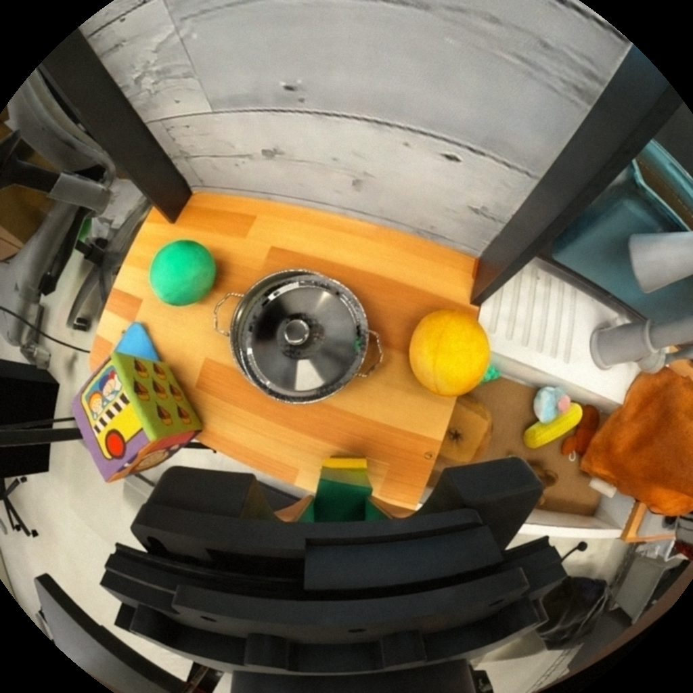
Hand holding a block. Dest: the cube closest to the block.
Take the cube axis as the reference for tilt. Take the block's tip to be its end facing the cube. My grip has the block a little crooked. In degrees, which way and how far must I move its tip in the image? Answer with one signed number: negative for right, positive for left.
-5°
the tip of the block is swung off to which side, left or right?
left
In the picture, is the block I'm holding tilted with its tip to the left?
Yes
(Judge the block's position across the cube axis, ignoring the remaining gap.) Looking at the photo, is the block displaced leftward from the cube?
Yes
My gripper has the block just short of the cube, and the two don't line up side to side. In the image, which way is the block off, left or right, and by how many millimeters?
Left, 1.8 mm
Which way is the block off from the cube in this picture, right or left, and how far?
Left, 1.8 mm
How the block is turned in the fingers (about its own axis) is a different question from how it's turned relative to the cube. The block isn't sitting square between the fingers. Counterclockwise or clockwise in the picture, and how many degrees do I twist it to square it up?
Counterclockwise, 13°
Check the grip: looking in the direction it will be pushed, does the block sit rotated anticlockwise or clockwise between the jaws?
It sits rotated clockwise between the jaws.
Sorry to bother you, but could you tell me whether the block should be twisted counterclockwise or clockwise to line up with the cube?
Counterclockwise
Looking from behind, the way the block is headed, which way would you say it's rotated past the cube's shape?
Clockwise.
